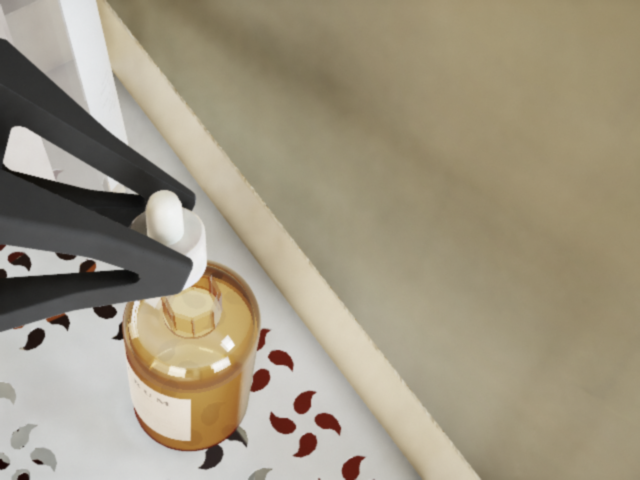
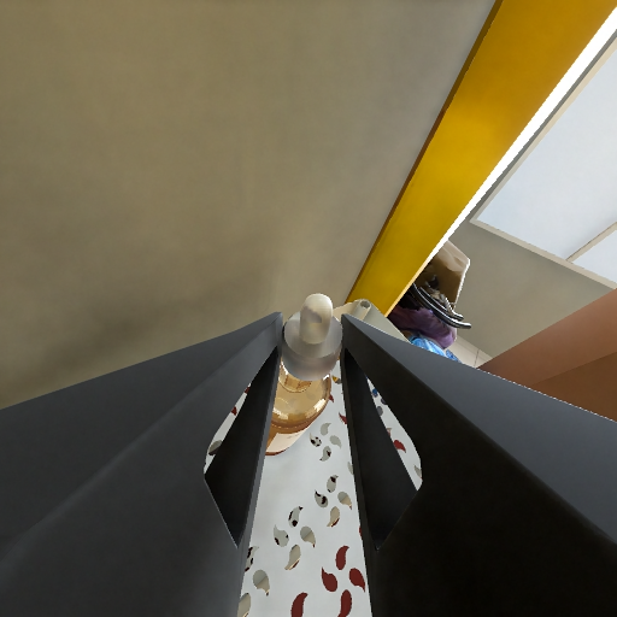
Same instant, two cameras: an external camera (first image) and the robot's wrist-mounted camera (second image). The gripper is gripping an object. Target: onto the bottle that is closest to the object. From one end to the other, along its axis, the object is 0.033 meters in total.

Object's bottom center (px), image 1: x=168, y=263
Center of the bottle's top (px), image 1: x=191, y=294
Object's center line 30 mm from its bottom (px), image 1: x=158, y=198
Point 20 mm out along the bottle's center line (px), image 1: x=189, y=266
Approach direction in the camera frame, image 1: [-0.06, 0.49, 0.87]
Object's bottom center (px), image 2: x=309, y=353
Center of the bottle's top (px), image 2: x=300, y=363
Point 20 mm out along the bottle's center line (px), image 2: x=308, y=343
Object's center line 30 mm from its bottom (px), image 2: x=311, y=309
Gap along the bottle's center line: 22.4 mm
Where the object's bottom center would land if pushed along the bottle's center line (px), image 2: x=300, y=375
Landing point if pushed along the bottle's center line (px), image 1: x=172, y=294
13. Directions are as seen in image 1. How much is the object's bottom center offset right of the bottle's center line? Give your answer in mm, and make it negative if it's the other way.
-6.4
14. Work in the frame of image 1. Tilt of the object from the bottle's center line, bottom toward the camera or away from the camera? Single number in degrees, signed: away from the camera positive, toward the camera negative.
-11
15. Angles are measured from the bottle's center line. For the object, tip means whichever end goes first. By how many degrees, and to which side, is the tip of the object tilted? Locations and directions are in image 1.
2° to the right
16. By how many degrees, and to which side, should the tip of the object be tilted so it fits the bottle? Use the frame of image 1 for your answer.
2° to the left
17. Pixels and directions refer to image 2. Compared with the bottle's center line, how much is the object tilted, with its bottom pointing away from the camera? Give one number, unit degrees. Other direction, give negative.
6
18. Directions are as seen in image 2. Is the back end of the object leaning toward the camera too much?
Yes
